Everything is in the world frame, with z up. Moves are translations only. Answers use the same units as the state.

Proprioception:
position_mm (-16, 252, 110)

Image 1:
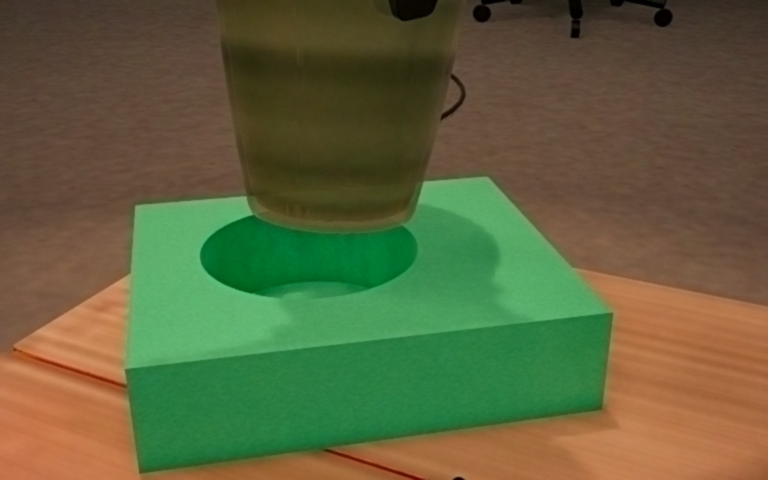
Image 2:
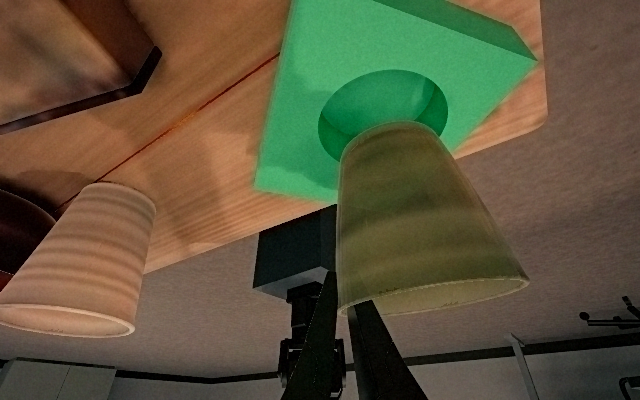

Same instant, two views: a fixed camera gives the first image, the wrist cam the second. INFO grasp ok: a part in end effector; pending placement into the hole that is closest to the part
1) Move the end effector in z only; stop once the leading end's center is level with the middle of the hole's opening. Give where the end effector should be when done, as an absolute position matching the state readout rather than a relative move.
(-16, 252, 102)

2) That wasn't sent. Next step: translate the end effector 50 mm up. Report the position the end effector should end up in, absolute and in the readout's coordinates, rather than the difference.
(-16, 252, 160)
